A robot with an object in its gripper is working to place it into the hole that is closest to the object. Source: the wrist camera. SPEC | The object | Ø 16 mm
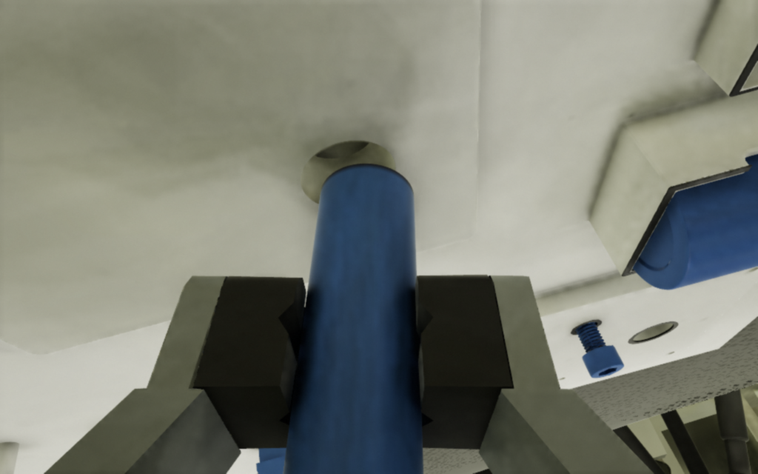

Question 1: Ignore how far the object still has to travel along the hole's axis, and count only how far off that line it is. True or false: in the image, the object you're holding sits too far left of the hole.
False

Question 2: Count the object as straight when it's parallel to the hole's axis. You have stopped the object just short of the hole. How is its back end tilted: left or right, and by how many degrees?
Left, 13°

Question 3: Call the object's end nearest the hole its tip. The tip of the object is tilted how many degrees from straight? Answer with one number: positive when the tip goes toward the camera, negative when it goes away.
-6°

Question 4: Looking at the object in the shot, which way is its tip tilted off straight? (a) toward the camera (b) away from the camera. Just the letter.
b
